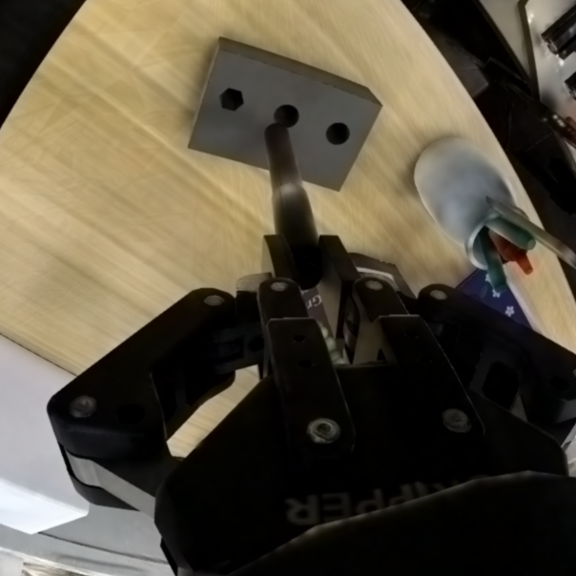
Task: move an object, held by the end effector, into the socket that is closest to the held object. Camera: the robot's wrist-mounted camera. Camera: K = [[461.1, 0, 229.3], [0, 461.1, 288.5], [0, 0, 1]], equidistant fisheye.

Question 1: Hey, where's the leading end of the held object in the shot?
(276, 134)
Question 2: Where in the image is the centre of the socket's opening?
(286, 116)
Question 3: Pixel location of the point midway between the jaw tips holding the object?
(299, 259)
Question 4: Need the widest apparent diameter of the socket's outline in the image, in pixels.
26
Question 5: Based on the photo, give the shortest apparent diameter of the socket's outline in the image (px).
23
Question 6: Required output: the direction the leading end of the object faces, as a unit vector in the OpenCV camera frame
[0.01, -0.65, 0.76]
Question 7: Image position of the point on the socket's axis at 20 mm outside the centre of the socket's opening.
(290, 128)
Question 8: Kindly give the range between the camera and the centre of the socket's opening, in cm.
30.2 cm
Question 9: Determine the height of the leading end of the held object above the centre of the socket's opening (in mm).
23
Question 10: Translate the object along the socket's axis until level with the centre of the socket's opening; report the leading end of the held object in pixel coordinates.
(272, 119)
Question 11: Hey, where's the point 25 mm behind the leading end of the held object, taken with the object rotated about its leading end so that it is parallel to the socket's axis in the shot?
(280, 152)
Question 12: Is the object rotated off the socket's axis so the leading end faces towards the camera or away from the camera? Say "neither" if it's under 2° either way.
Away
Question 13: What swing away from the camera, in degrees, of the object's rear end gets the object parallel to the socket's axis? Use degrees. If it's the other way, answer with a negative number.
2
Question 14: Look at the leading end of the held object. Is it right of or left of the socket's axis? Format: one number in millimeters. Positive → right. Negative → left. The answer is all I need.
-9
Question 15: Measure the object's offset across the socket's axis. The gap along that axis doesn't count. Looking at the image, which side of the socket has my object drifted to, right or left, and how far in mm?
Left, 9 mm
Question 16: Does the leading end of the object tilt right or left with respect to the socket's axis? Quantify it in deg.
1° right
